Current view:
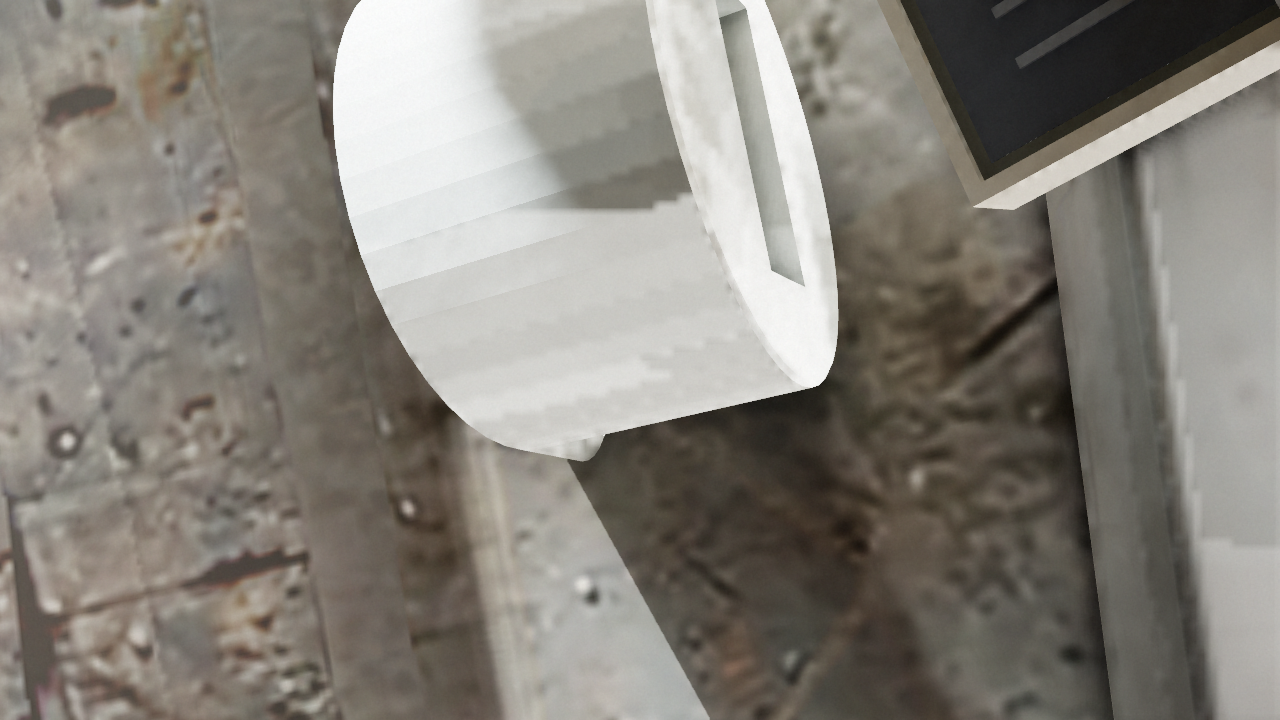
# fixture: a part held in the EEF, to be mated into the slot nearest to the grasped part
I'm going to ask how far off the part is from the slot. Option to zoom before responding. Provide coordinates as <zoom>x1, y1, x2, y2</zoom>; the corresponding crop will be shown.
<zoom>690, 0, 1150, 460</zoom>
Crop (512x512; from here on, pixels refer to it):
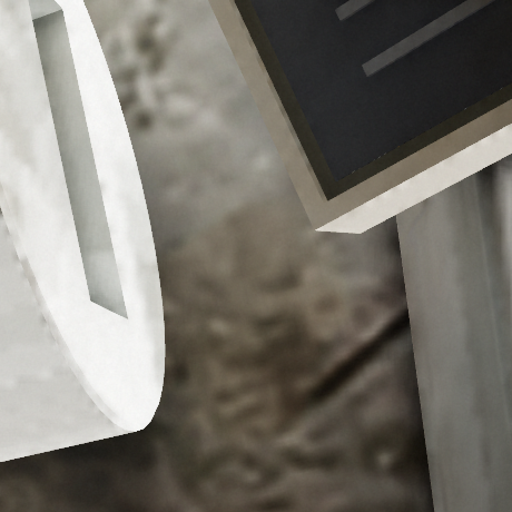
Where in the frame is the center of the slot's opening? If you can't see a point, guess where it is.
(75, 145)
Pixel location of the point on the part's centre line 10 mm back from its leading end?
(343, 34)
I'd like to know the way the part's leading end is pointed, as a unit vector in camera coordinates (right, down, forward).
[-0.70, 0.39, 0.60]
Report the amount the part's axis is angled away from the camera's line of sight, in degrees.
73
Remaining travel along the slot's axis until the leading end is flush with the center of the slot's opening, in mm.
23.8 mm
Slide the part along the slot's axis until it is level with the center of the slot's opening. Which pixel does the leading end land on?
(79, 142)
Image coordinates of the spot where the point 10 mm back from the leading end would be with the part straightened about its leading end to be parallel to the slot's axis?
(354, 54)
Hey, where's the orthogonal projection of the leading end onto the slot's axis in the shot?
(266, 83)
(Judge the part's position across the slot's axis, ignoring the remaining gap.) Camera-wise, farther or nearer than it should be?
Farther
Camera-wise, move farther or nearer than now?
Nearer
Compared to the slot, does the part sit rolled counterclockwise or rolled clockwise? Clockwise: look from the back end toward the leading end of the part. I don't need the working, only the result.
counterclockwise
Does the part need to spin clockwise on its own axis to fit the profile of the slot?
yes
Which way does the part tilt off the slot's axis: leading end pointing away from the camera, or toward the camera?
away
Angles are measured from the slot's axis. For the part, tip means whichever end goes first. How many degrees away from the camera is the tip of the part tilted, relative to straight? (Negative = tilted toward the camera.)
14°
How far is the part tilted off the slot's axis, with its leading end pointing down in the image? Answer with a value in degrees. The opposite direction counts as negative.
15
